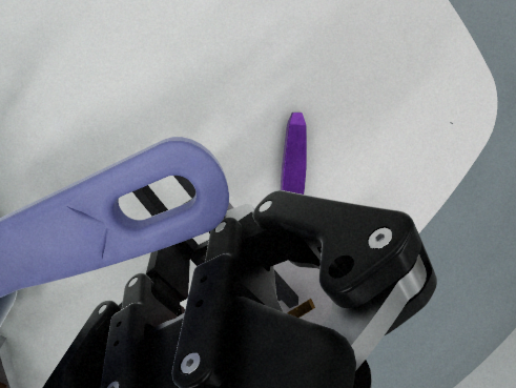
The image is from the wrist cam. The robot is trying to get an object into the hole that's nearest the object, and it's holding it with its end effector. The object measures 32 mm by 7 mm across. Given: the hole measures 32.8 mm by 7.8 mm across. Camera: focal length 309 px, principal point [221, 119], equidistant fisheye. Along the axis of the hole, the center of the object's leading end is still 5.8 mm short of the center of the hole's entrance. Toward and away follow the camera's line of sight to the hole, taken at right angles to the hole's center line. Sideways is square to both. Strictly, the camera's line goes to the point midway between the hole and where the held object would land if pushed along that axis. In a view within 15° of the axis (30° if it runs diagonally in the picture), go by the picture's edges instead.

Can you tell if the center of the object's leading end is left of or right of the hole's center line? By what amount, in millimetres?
left, 0.3 mm
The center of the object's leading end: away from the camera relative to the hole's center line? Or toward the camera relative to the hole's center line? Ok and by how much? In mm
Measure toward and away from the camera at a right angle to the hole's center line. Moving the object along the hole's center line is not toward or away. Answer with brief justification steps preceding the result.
Leading end at [275, 309], hole at [286, 319]
Gap along the axis ≈ 5.8 mm
Pushed straight in, it lands at [280, 314]
Its miss has a component of 7.9 px away from the camera
Scale that way ≈ 1.15 px/mm
Offset = 7.9 / 1.15 = 6.9 mm
So: away, 6.9 mm
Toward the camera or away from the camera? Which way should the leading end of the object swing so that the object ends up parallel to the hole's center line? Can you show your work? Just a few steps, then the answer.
Leading end at [275, 309]
50 mm back along its center line: [223, 255]
If it were straight, that would be at [223, 260]
The difference has a component of 4.4 px away from the camera
At about 0.95 px/mm, that's 4.4 / 0.95 = 4.6 mm
Its back end leans asin(4.6 / 50) = 5° that way, so its leading end points toward the camera
So: away
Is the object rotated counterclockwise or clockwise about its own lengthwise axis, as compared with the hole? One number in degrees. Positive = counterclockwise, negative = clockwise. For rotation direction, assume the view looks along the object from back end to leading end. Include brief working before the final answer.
Across its leading end, its midline runs from [252, 317] to [298, 300]
Matched to the hole, that would run from [252, 322] to [298, 295]
So it's rolled about 16° clockwise
So: -16
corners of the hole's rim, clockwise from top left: [261, 327], [308, 300], [312, 309], [263, 337]
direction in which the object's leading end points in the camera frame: [0.60, 0.79, 0.08]
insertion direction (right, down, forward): [0.60, 0.78, 0.17]
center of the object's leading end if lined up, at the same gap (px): [281, 314]
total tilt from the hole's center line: 6 deg
